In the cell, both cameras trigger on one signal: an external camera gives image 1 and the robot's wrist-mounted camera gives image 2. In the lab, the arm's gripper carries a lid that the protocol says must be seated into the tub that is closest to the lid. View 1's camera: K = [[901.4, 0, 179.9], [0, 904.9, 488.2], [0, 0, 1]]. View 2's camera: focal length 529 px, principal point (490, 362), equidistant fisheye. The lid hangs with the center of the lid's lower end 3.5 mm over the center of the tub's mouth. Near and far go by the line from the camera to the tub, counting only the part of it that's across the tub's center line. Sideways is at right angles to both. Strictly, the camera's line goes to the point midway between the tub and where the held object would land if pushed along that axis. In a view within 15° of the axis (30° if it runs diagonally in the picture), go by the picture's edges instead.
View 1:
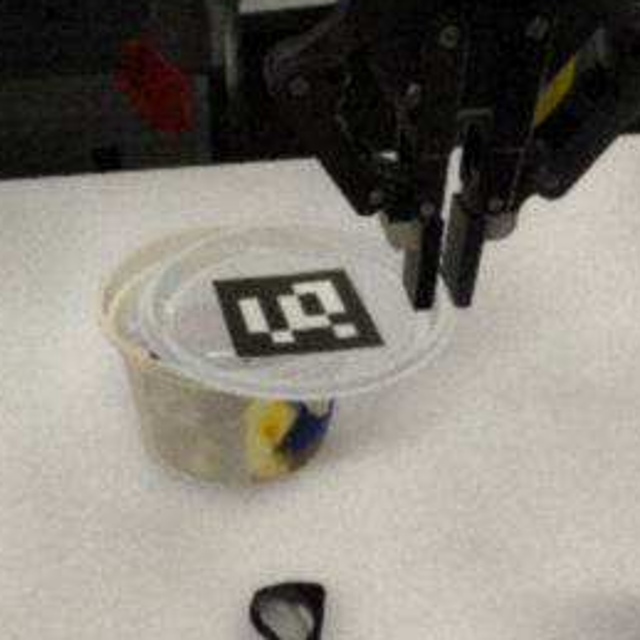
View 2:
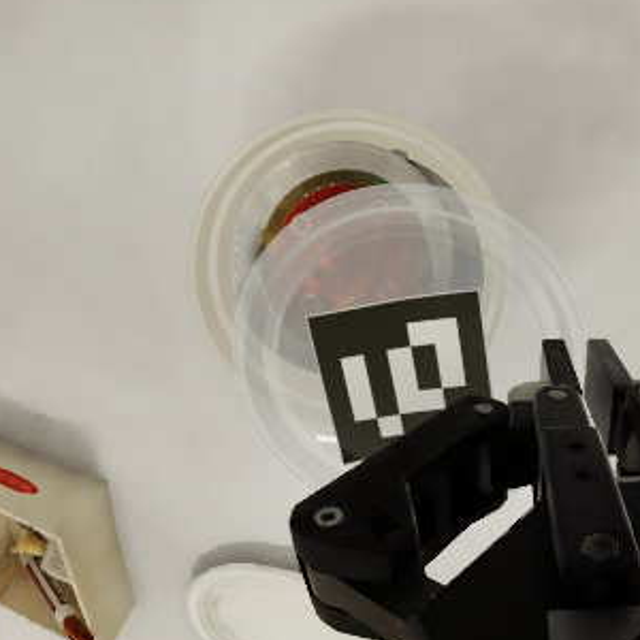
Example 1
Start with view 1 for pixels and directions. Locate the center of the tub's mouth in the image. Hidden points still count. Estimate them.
(232, 290)
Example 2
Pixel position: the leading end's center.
(293, 318)
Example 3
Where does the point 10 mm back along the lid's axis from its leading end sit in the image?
(294, 295)
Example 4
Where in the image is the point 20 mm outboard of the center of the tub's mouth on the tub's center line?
(232, 247)
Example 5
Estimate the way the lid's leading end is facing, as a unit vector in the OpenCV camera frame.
[0.06, 0.72, 0.69]
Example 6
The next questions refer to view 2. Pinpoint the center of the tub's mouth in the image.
(339, 284)
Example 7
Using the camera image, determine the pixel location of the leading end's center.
(407, 366)
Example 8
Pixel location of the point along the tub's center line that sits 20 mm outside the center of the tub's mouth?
(324, 302)
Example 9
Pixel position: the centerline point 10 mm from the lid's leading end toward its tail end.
(404, 378)
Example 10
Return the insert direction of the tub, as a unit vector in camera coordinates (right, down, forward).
[-0.04, -0.39, 0.92]
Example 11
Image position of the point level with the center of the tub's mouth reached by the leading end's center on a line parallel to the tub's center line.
(408, 362)
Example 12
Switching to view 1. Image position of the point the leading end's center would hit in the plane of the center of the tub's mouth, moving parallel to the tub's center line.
(293, 325)
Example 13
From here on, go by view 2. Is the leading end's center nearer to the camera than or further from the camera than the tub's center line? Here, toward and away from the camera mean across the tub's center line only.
Further
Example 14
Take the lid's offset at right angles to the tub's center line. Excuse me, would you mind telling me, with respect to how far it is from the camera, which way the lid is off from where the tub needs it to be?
Too far from the camera
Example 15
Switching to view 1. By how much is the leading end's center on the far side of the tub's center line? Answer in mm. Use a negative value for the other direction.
-25.5
